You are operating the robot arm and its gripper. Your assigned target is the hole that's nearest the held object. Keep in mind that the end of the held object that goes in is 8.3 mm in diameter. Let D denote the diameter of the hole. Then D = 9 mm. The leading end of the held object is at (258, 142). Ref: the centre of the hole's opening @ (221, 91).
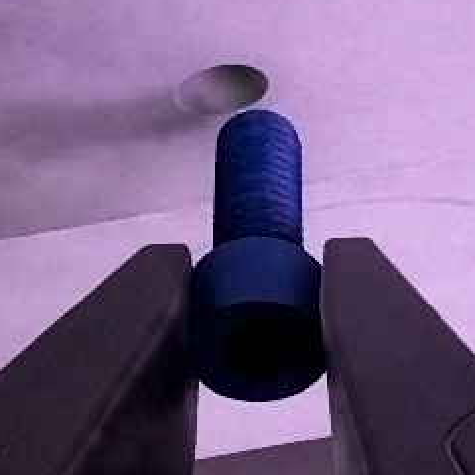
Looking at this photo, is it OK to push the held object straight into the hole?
No. Tilt the held object's tail end 7° right and 21° to the far side, pivoting on its leading end. Move the held object 2.5 mm left. Then slide it straight in.

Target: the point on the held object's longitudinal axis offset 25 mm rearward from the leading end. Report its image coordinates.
(261, 329)

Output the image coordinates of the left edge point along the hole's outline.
(176, 100)

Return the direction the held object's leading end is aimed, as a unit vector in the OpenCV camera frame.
[0.01, -0.65, 0.76]

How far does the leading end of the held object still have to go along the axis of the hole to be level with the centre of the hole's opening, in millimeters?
6.4 mm

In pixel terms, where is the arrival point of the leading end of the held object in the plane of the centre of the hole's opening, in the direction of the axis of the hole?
(247, 87)
